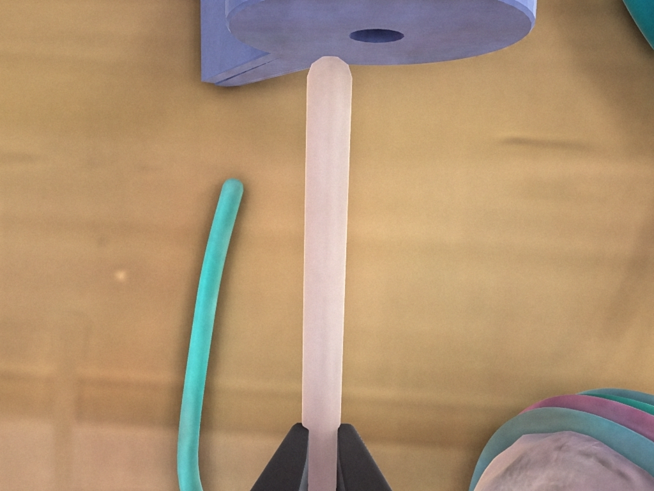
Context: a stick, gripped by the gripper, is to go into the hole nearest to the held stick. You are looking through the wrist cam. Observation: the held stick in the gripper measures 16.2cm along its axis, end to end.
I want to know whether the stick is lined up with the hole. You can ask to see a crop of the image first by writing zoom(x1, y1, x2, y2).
zoom(220, 0, 460, 240)
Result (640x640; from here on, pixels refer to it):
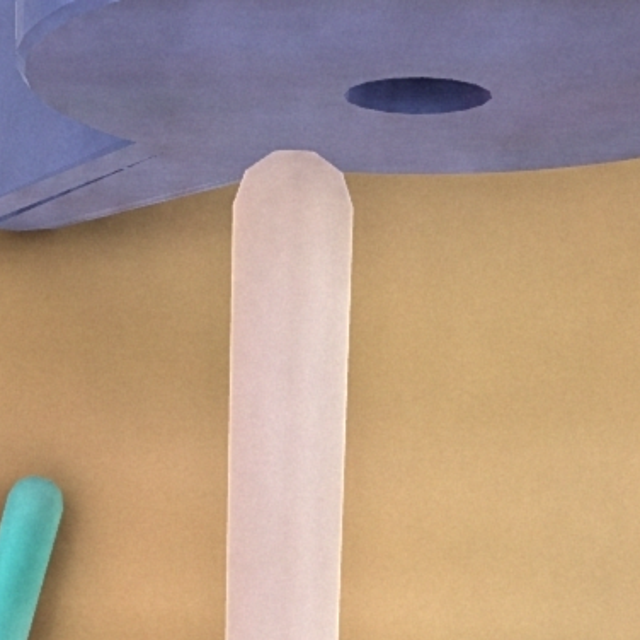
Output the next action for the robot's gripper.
Tilt the stick's back end 6° closer to the camera, pivoting on its leading end. Move the stick 8 mm right and 5 mm farther from the camera. Then push it straight in.
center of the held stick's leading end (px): (294, 152)
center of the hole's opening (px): (417, 96)
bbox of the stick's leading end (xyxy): [243, 146, 344, 157]
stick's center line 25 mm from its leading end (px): (286, 542)
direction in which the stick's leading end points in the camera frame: [0.02, -0.97, -0.23]
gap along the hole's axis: 5 mm
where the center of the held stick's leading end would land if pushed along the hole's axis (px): (295, 74)
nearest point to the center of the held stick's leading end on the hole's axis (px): (415, 170)
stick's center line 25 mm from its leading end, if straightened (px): (285, 546)
